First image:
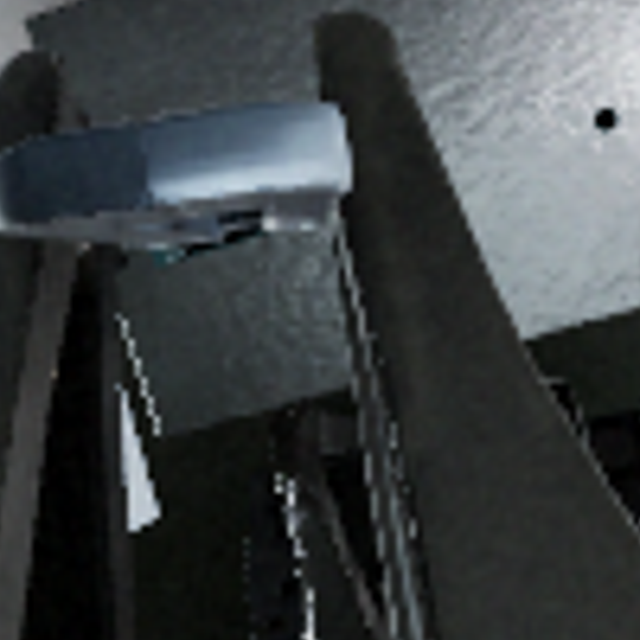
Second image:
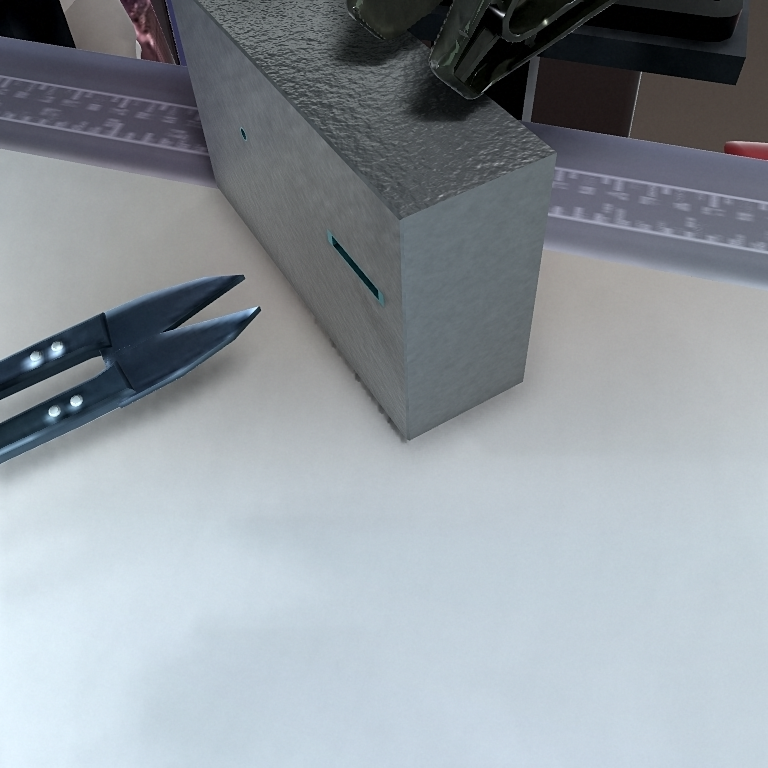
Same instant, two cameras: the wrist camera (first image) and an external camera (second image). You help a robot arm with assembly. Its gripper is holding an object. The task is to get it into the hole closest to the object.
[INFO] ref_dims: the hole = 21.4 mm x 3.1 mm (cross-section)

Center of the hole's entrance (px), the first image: [227, 234]
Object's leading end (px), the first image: [256, 222]
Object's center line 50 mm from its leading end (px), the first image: [232, 209]
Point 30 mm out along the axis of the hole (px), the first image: [201, 268]
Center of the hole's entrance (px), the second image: [354, 266]
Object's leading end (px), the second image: [252, 292]
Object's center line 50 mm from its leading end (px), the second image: [47, 390]
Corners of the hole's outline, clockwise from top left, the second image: [331, 235], [378, 290], [378, 300], [332, 245]
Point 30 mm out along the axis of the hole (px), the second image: [233, 319]
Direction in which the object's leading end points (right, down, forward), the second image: [0.89, -0.45, 0.11]
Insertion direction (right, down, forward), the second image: [0.86, -0.42, 0.29]
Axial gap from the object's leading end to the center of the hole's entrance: 22 mm
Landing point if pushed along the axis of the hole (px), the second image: [338, 255]
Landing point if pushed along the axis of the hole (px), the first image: [270, 202]
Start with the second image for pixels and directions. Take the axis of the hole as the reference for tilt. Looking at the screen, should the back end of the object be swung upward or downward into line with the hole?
upward
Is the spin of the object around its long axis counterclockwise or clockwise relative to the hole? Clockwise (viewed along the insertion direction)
Clockwise
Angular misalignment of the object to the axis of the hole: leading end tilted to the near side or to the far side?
Near side
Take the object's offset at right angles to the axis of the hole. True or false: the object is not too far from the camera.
False
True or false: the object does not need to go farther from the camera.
True
